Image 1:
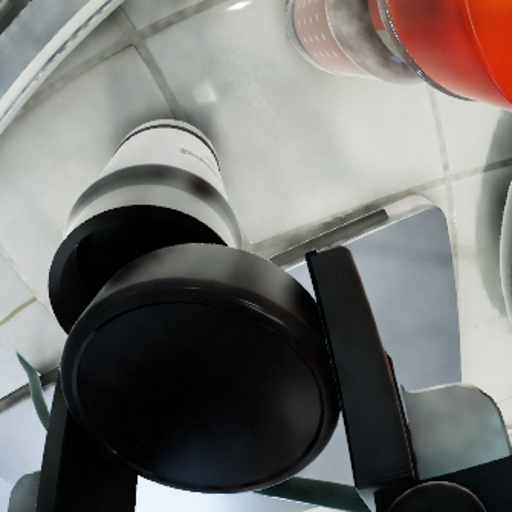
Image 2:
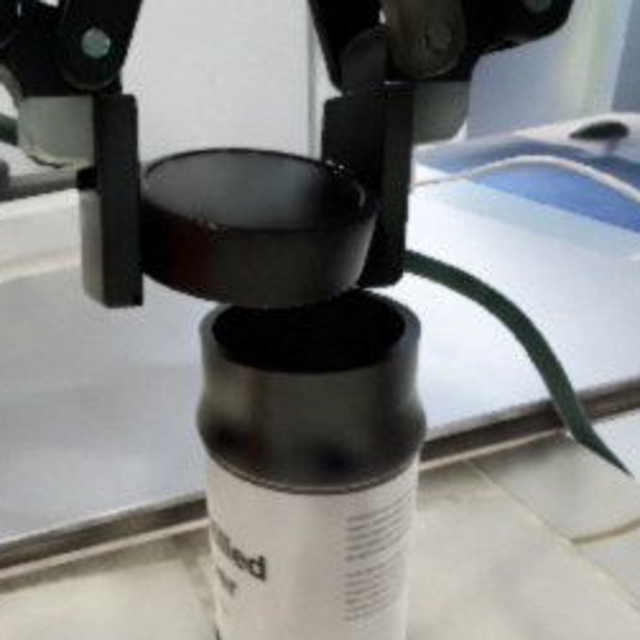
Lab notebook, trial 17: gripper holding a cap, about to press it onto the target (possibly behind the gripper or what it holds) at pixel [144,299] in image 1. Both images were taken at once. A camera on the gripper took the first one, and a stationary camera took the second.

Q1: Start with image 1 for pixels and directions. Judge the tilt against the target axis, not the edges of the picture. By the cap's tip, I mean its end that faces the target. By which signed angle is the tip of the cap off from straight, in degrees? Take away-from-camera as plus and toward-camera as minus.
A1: +4°
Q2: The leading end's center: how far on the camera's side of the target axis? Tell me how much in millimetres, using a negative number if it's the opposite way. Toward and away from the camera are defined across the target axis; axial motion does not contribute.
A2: -3.6
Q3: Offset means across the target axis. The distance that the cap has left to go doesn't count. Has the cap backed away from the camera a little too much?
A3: Yes
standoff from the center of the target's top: 13.9 mm
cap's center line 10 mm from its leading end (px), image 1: [197, 399]
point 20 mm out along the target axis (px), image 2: [304, 224]
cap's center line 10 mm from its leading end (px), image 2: [247, 202]
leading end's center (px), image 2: [239, 250]
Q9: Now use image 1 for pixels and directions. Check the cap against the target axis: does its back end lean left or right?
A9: left
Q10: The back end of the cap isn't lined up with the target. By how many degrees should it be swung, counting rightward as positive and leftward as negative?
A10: +11°
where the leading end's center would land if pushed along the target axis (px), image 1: [203, 315]
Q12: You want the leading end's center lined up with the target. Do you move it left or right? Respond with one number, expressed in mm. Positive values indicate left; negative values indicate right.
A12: 12.4
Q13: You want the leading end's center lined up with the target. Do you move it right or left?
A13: left
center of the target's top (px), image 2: [303, 323]
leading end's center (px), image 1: [206, 361]
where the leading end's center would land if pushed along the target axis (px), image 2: [241, 314]
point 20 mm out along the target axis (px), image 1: [133, 368]
